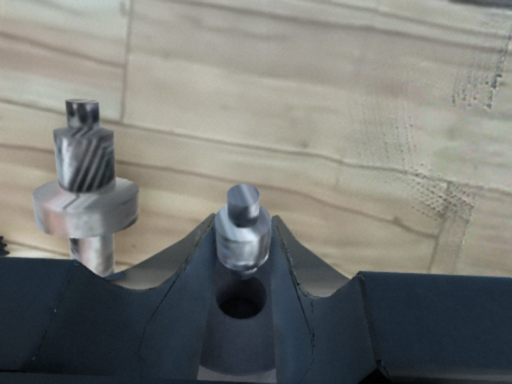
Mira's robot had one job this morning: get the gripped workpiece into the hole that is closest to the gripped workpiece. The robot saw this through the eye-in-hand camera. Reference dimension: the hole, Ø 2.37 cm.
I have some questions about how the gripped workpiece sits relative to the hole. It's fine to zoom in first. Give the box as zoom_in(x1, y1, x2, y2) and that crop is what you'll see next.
zoom_in(110, 164, 330, 384)
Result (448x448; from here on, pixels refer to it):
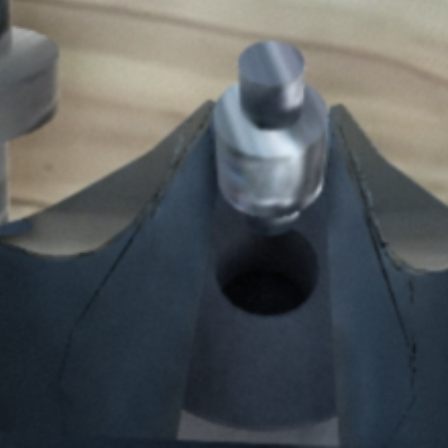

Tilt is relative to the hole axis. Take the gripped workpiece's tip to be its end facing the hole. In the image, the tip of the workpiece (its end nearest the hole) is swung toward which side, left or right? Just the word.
right

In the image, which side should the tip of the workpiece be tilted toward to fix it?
Left

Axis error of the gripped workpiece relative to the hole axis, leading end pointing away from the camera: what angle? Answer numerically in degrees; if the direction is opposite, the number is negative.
-2

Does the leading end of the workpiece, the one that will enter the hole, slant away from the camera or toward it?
toward

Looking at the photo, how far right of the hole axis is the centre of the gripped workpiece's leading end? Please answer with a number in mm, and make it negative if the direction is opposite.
-1

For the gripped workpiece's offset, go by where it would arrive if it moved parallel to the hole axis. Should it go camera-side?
Yes.

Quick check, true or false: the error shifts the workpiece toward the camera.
False
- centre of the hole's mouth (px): (267, 266)
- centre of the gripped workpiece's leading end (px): (270, 210)
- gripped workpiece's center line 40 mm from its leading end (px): (271, 75)
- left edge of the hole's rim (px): (214, 261)
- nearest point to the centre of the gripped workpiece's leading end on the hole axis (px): (271, 229)
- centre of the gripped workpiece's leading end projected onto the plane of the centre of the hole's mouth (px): (266, 248)
